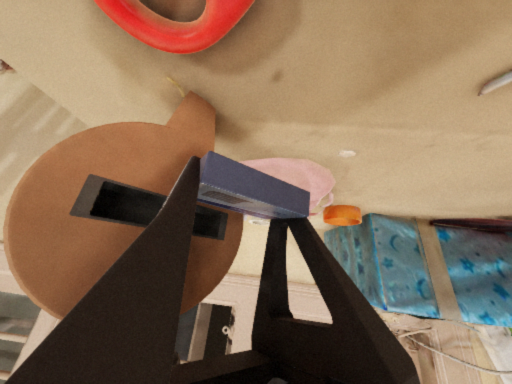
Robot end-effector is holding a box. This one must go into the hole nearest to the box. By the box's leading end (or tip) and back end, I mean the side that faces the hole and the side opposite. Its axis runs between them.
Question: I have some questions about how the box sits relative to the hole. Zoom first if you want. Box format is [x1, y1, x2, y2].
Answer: [0, 94, 290, 384]
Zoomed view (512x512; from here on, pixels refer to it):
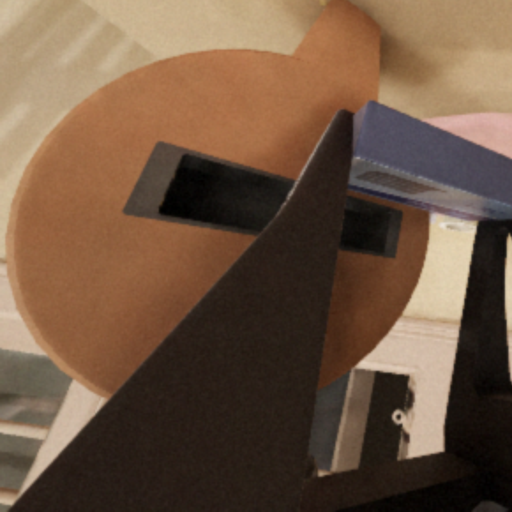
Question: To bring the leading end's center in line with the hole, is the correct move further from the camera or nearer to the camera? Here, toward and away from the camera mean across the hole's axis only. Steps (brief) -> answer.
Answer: Leading end at (406, 185), hole at (302, 212)
Gap along the axis ≈ 6.8 mm
Pushed straight in, it lands at (394, 188)
Its miss has a component of 93.9 px further from the camera
Scale that way ≈ 3.05 px/mm
Offset = 93.9 / 3.05 = 30.8 mm
Answer: nearer
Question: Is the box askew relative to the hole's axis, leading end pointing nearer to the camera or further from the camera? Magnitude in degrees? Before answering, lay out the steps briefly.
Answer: Leading end at (406, 185)
30 mm back along its center line: (454, 167)
If it were straight, that would be at (473, 167)
The difference has a component of 16.5 px nearer to the camera
At about 2.62 px/mm, that's 16.5 / 2.62 = 6.3 mm
Its back end leans asin(6.3 / 30) = 12° that way, so its leading end points further from the camera
Answer: 12° further
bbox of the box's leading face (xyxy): [315, 140, 473, 222]
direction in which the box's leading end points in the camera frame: [-0.53, 0.18, 0.83]
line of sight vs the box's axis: 25°
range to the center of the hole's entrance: 9.1 cm
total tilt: 12°
